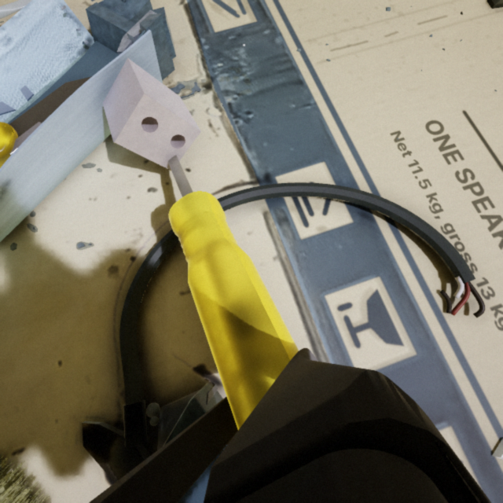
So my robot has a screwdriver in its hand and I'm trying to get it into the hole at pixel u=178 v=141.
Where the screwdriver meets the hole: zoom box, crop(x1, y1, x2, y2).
crop(100, 100, 200, 200)
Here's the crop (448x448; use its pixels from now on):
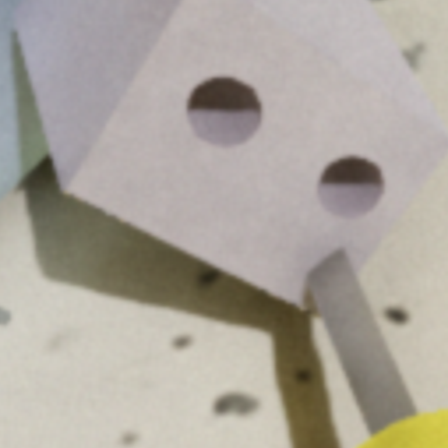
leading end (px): [324, 262]
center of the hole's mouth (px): [351, 187]
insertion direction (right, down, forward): [-0.41, -0.74, 0.54]
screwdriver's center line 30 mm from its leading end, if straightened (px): [390, 405]
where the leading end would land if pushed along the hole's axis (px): [323, 260]

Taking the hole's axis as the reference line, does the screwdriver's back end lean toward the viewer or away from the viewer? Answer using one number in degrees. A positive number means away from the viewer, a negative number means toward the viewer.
-0.6

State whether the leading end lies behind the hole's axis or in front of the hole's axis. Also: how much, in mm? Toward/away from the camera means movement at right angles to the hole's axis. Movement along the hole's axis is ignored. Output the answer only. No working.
behind, 8 mm

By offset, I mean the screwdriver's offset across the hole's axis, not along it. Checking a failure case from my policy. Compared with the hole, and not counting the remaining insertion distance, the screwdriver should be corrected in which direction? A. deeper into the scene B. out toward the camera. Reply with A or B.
B

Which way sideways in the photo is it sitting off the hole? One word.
left
